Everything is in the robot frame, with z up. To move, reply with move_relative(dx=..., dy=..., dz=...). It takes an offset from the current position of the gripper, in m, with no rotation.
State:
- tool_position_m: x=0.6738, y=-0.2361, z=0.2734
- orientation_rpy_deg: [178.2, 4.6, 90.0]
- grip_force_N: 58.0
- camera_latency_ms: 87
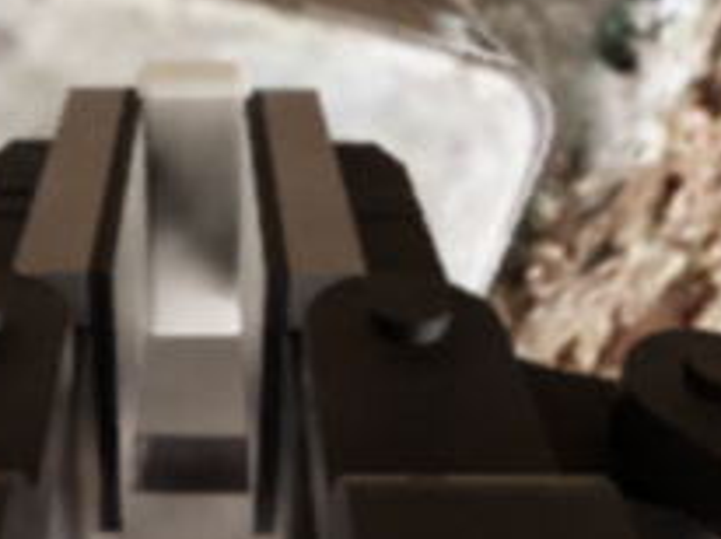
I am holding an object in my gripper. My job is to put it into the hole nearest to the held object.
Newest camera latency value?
87 ms
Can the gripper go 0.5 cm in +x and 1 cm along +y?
move_relative(dx=0.0050, dy=0.0100, dz=0.0000)
